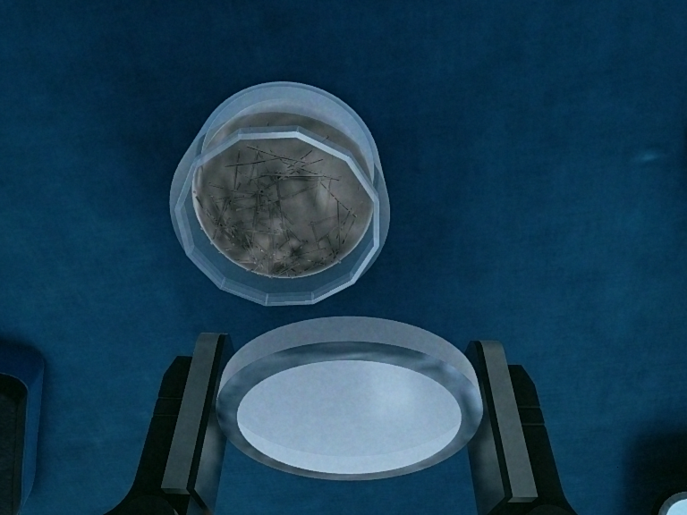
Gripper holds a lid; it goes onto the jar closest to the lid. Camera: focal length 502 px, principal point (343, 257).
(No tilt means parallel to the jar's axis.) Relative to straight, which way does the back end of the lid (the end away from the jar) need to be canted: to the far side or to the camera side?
Camera side
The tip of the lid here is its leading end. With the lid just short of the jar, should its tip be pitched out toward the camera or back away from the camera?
Back away from the camera
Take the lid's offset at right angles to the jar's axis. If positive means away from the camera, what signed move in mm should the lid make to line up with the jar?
-25.8 mm
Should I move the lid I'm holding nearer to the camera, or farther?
I should move it nearer.
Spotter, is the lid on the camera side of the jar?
No
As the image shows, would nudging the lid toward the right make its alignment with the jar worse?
Yes
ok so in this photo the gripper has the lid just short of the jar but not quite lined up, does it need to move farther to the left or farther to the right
farther to the left
